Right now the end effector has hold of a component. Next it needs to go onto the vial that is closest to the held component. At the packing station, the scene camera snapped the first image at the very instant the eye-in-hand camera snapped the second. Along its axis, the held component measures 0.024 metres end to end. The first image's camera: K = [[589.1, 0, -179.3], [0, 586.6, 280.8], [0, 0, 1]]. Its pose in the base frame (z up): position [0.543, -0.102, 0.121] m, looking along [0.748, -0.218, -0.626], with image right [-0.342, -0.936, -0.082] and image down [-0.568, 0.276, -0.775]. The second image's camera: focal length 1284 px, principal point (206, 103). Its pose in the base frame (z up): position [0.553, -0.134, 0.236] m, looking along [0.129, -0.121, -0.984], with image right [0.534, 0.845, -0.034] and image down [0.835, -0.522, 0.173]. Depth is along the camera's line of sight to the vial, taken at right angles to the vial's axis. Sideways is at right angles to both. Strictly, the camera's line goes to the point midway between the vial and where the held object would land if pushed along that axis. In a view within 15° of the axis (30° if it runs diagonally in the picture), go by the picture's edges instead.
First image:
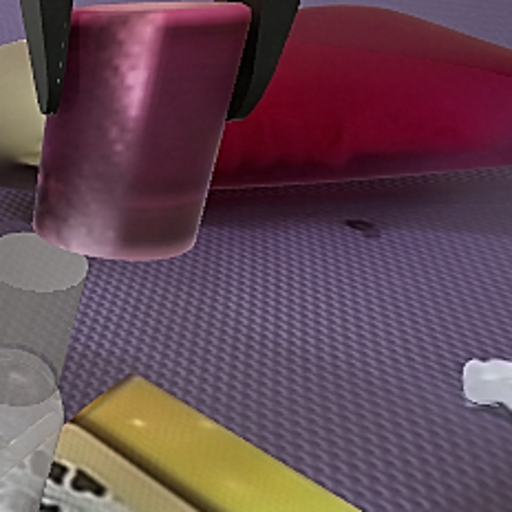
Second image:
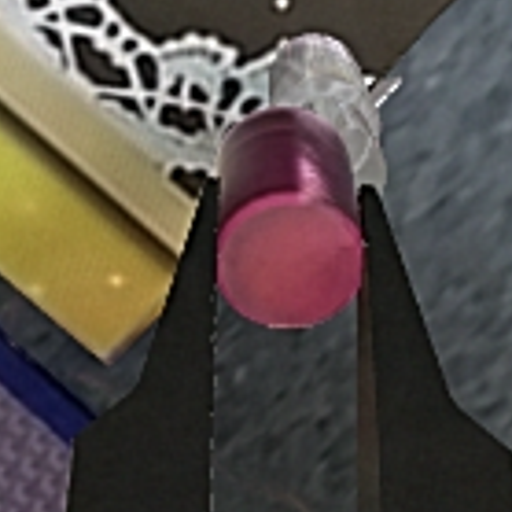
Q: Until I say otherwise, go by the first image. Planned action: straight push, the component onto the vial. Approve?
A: Not yet. Swing the component's tail end 3 degrees to the right and 13 degrees nearer to the camera, pivoting on its leading end. Move the component 7.4 mm to the left. Then guide it straight on.
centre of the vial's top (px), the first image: (34, 259)
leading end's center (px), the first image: (109, 231)
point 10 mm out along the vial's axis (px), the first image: (47, 191)
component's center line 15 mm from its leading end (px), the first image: (134, 96)
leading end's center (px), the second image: (282, 168)
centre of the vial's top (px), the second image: (337, 172)
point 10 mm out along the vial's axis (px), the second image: (342, 191)
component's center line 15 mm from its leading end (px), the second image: (287, 226)
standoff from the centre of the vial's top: 6.2 mm
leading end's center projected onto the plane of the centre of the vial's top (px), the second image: (281, 157)
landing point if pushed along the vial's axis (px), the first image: (98, 273)
